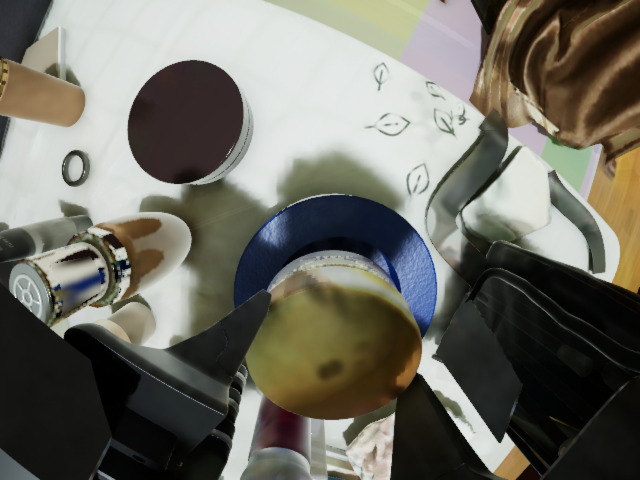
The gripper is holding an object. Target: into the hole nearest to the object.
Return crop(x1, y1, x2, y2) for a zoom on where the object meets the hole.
crop(180, 120, 470, 410)
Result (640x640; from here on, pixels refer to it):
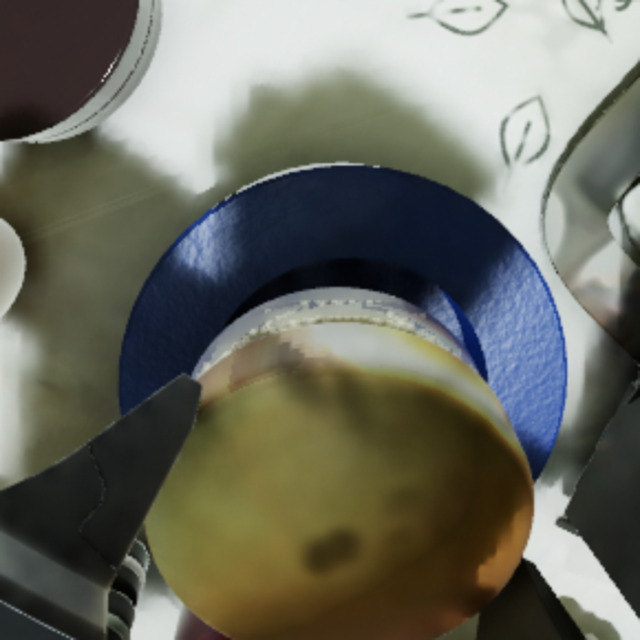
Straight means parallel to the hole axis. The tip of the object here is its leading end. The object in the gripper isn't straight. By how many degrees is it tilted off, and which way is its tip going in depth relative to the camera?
9°, tip toward the camera
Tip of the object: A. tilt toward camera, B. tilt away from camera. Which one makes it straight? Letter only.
B
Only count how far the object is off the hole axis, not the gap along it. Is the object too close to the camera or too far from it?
Too close
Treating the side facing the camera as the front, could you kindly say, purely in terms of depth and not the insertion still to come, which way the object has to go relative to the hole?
Toward the back
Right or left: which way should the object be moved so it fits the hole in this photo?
right
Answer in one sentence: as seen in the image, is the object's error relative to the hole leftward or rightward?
Its error is leftward.
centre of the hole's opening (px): [348, 401]
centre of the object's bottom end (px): [335, 428]
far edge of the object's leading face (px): [360, 541]
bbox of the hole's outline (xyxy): [204, 259, 488, 525]
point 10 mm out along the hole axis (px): [351, 415]
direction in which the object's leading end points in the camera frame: [0.00, -0.31, 0.95]
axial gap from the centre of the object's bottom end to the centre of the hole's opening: 18.7 mm
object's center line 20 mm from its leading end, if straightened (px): [341, 466]
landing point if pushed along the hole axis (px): [330, 400]
